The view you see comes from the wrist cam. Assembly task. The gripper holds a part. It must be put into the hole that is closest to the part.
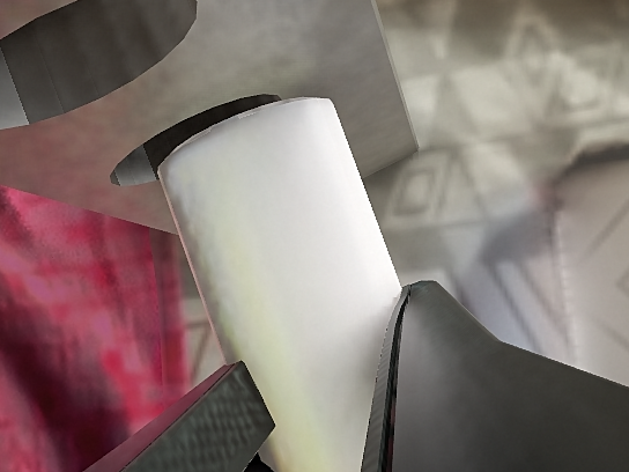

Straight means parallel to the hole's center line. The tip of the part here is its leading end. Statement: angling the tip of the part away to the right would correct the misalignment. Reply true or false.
false
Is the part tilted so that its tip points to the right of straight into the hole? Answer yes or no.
yes
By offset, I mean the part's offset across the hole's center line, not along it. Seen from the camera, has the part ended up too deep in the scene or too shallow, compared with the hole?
Too shallow
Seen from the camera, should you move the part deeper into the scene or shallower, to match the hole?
Deeper
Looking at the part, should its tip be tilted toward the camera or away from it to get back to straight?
away
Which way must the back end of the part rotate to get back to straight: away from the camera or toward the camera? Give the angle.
Toward the camera, 5°
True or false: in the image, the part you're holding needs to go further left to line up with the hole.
True
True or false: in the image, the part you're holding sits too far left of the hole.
False
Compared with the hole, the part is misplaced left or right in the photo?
Right
